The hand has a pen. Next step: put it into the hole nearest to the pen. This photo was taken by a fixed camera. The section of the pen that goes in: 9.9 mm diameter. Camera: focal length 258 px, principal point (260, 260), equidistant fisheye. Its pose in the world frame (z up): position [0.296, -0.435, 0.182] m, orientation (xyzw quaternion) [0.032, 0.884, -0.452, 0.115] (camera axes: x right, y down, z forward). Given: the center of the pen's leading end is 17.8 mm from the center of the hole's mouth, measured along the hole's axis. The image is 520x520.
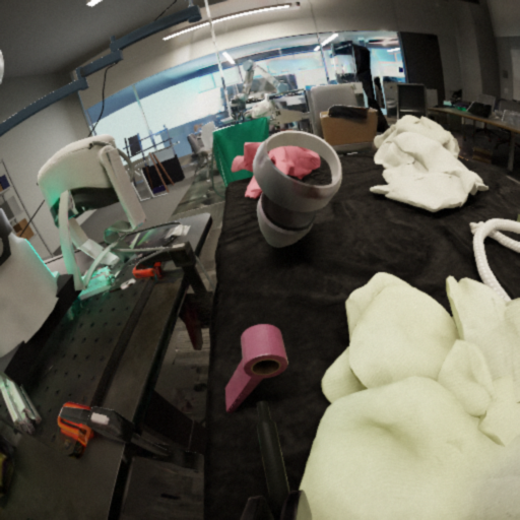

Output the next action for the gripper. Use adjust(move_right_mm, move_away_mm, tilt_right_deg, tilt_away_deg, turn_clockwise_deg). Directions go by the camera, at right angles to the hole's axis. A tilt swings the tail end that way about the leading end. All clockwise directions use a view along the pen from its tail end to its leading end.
adjust(5.0, -7.3, -2, -12, 0)
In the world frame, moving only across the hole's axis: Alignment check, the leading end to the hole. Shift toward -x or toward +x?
-x
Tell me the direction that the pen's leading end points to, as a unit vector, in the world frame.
[0.16, -0.96, 0.21]
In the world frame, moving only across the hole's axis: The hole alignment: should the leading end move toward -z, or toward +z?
+z
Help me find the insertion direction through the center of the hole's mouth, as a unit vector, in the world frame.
[0.17, -0.99, 0.00]
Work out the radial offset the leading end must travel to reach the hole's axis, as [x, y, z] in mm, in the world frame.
[-6.0, -1.0, 6.4]
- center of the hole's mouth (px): (266, 367)
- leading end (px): (261, 402)
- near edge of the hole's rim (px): (265, 360)
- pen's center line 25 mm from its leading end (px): (270, 446)
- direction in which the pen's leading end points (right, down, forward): [-0.16, -0.71, 0.69]
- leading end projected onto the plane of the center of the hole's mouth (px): (258, 375)
